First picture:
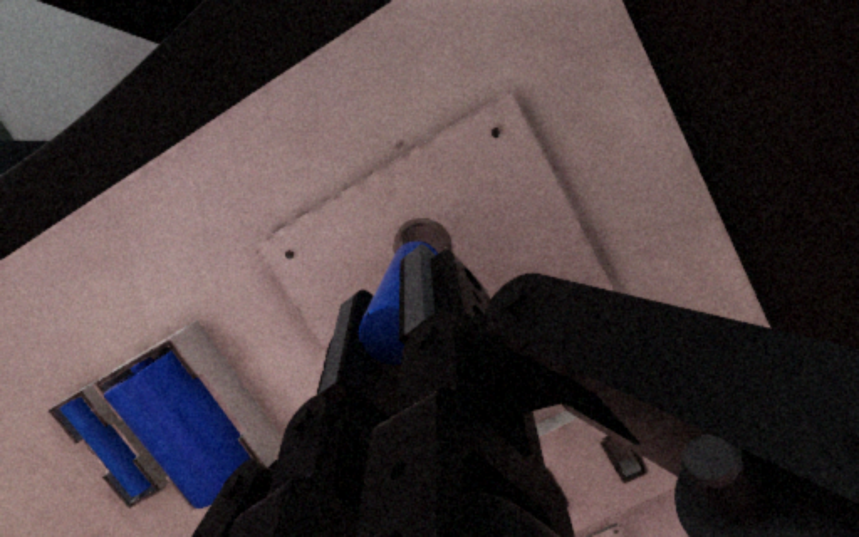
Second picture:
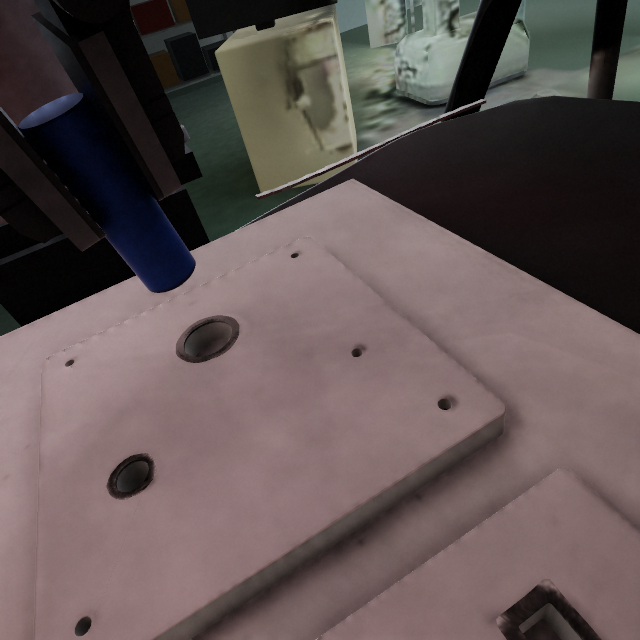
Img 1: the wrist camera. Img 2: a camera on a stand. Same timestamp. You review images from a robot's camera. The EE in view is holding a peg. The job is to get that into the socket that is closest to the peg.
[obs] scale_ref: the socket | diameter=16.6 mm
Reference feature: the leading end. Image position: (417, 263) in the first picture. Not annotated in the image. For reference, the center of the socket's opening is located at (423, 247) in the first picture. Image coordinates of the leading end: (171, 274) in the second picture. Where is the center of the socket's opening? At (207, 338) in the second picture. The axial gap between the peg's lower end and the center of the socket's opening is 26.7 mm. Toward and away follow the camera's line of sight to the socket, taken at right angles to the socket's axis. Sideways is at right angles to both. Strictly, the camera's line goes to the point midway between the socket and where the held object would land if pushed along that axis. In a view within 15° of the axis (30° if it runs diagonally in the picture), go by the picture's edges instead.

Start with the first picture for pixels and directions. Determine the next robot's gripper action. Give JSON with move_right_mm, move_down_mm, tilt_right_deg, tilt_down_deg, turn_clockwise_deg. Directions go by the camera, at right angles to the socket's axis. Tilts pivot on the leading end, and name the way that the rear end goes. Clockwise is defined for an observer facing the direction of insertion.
{"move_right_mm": 0.4, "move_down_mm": 0.2, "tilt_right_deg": 3, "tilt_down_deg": -7, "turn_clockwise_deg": 0}
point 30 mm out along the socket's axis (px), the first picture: (418, 266)
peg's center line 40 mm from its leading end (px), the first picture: (398, 318)
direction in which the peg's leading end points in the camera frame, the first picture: [0.10, -0.35, 0.93]
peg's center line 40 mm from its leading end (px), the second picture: (80, 150)
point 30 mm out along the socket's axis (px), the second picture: (168, 265)
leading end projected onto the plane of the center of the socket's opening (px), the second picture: (206, 337)
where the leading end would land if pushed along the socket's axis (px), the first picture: (421, 247)
